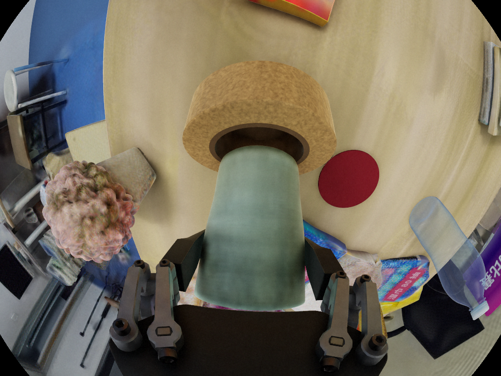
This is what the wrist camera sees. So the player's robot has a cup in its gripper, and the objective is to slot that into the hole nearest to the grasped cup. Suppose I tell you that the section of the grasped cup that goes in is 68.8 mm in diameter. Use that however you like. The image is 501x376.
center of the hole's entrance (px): (259, 152)
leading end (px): (259, 164)
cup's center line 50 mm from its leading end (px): (255, 222)
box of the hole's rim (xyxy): [214, 127, 303, 170]
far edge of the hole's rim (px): (258, 170)
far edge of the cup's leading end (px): (258, 179)
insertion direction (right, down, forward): [0.05, -0.95, 0.31]
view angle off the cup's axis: 61 degrees
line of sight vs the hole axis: 62 degrees
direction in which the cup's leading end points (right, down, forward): [0.07, -0.92, 0.38]
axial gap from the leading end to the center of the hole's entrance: 3 mm
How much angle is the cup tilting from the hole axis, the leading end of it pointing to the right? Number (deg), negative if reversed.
1
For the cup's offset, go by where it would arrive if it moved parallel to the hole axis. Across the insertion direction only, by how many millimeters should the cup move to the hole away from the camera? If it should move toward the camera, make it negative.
-17 mm
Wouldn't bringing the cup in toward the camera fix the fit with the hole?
Yes
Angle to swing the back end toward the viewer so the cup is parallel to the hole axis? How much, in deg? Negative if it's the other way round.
-4
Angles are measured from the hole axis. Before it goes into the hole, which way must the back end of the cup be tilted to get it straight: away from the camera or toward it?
The back end must be tilted 4° away from the camera.
